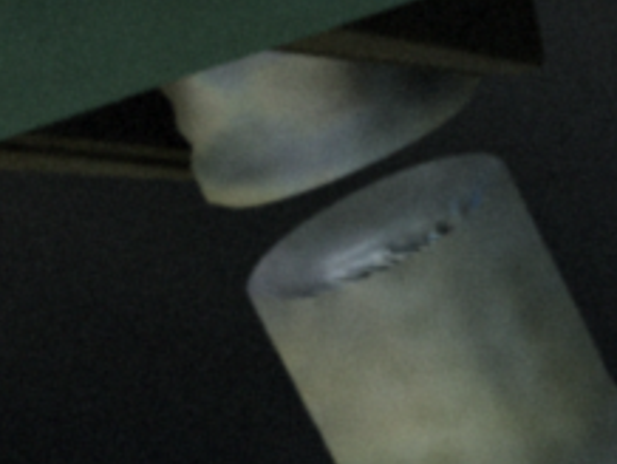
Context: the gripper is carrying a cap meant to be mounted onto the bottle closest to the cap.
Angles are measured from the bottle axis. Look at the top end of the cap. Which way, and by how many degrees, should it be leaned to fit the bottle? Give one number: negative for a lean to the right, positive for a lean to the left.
+3°
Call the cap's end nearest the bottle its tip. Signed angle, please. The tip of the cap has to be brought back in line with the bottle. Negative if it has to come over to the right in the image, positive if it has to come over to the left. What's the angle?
-3°
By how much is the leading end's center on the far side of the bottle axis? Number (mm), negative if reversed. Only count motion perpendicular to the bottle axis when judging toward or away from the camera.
15.2
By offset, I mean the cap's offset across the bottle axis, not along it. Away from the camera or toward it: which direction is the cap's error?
Away from the camera.
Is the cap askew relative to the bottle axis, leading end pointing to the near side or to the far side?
Near side
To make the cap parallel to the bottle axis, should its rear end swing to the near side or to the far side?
Near side
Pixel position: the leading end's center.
[347, 147]
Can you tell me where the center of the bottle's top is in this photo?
[375, 228]
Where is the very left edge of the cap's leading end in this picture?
[210, 209]
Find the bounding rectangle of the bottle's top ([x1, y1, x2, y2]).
[247, 153, 505, 305]
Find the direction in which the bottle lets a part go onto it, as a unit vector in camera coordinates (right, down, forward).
[0.44, 0.84, 0.32]
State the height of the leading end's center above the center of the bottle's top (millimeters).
3.8 mm
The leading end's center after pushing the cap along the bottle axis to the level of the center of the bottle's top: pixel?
[364, 181]
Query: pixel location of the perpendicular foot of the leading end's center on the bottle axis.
[358, 194]
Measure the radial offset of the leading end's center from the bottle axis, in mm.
15.2 mm
